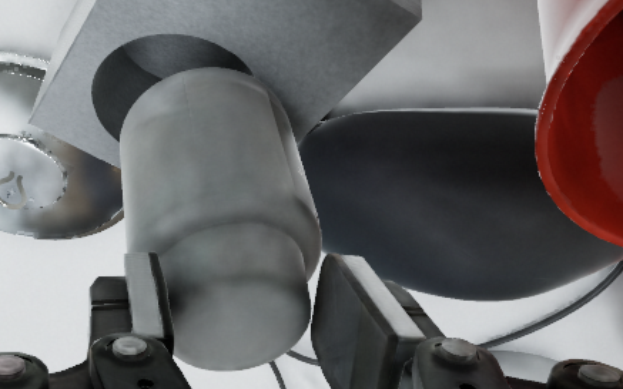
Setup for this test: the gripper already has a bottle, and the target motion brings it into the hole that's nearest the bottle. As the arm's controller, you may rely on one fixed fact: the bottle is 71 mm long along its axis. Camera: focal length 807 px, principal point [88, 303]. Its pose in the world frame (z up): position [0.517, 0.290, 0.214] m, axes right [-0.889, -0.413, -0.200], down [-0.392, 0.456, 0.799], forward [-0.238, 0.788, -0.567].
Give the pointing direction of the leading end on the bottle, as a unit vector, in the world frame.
[0.09, 0.26, -0.96]
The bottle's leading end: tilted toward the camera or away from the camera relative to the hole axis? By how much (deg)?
12° away
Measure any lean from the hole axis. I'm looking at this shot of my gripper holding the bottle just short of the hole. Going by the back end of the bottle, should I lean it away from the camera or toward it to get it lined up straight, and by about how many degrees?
Away from the camera, 12°
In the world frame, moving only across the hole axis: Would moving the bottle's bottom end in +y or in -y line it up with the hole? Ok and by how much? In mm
1 mm -y
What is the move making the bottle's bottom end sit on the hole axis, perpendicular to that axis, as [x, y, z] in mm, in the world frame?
[9.9, -0.9, 0.0]
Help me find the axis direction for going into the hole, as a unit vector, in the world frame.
[0.00, 0.00, -1.00]
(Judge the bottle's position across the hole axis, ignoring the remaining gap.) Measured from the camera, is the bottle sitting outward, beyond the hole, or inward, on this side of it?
Outward
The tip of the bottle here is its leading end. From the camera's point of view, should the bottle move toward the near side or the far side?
Toward the near side.
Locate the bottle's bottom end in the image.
[202, 135]
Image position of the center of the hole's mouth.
[174, 102]
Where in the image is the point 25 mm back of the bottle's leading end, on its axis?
[212, 190]
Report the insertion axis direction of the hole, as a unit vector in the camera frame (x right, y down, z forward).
[0.20, -0.80, 0.57]
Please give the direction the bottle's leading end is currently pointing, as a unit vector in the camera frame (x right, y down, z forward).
[0.00, -0.69, 0.73]
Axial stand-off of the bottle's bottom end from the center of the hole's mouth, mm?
6 mm
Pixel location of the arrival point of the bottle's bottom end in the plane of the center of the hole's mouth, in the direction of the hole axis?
[204, 121]
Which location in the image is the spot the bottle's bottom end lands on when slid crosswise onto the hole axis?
[171, 117]
